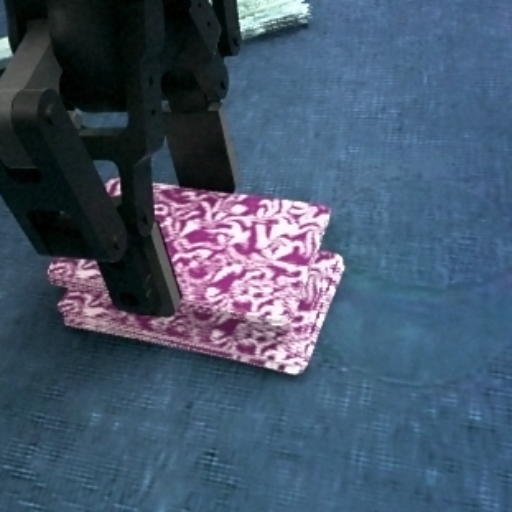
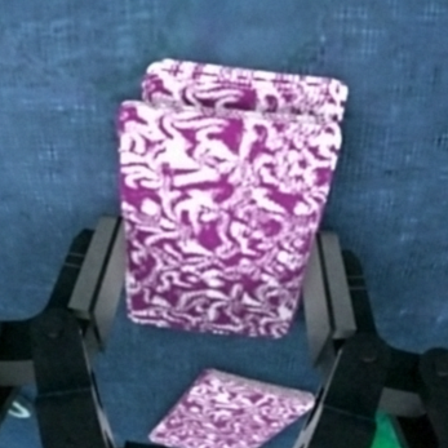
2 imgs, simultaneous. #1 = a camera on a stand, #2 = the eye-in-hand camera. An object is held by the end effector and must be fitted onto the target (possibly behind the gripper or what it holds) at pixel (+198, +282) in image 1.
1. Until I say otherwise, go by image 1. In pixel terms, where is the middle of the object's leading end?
(189, 250)

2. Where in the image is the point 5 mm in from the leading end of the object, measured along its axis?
(187, 239)

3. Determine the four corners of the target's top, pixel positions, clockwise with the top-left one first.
(115, 214), (342, 252), (301, 367), (54, 311)

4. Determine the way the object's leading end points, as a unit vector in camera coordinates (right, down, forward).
[0.19, 0.71, 0.68]

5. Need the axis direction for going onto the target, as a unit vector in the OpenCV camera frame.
[0.16, 0.71, 0.68]

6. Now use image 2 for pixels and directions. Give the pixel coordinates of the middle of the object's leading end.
(217, 236)

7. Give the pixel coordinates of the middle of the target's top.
(233, 207)

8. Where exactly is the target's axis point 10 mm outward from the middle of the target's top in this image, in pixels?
(231, 225)

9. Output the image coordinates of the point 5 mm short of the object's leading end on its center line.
(216, 247)

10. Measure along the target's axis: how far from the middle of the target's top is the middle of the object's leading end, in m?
0.0112 m

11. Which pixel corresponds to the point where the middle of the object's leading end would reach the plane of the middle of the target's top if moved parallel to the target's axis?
(219, 216)

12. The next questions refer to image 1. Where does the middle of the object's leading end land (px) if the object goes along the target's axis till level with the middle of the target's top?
(191, 272)

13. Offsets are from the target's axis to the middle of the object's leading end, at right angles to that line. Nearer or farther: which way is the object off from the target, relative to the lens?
Farther

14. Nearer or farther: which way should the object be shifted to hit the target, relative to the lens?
Nearer

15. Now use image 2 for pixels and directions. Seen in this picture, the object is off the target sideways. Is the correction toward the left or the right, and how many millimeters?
Toward the right, 4.2 mm
